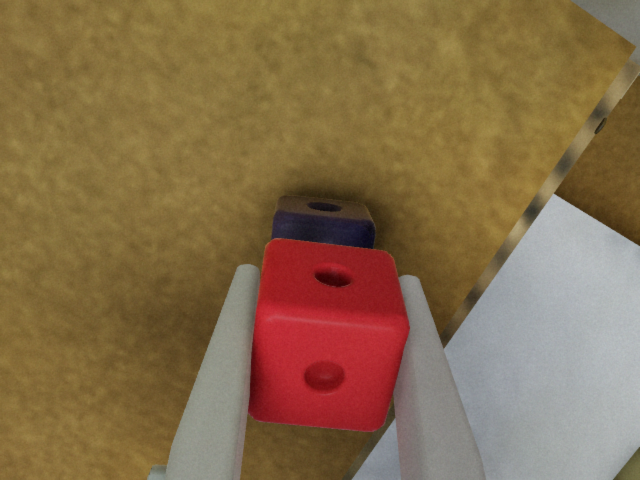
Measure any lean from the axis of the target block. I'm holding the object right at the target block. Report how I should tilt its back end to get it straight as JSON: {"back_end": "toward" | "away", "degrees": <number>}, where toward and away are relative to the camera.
{"back_end": "toward", "degrees": 12}

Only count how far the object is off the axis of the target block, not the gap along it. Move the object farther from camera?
Yes

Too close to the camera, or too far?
Too close.

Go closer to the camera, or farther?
Farther.
